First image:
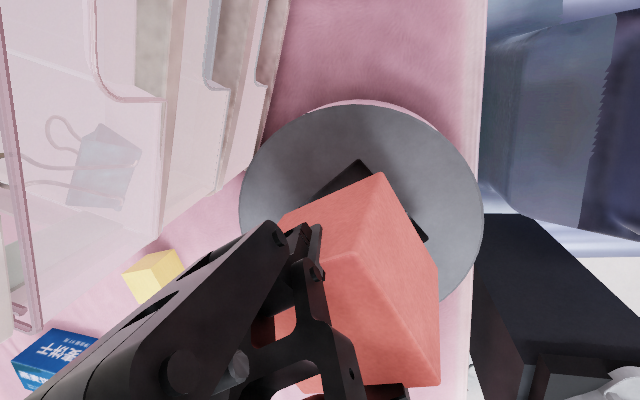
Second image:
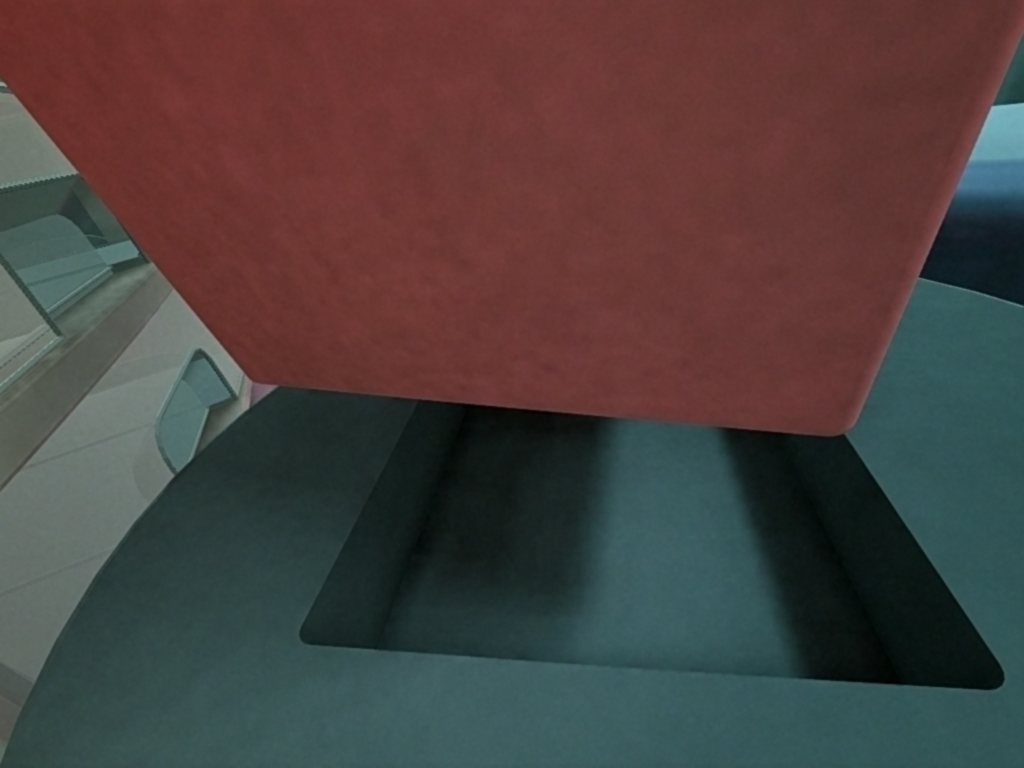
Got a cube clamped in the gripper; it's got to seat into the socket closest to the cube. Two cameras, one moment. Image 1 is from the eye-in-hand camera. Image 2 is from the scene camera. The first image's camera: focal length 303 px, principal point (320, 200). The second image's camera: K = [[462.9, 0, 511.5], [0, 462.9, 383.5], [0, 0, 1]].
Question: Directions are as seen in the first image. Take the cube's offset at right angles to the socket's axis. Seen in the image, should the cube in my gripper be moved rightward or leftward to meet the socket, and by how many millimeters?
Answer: Leftward, 4.4 mm
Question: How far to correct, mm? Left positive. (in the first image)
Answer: 4.4 mm
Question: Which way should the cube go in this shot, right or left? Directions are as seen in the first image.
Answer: It should go left.
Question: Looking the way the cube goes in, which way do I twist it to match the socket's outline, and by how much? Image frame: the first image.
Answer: Counterclockwise, 11°
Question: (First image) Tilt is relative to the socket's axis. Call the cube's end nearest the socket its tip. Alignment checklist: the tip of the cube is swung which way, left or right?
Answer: right
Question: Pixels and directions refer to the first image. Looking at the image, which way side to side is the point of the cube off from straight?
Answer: Right
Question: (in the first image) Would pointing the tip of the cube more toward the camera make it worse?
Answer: Yes
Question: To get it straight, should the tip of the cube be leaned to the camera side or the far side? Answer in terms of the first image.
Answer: Lean it 8° to the far side.
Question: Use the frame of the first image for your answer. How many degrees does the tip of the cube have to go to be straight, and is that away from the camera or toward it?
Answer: 8°, away from the camera
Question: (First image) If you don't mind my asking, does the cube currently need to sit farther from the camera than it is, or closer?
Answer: farther
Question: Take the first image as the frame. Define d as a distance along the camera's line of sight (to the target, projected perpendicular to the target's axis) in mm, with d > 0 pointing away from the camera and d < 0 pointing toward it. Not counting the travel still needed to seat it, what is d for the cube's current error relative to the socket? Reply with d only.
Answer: -9.9
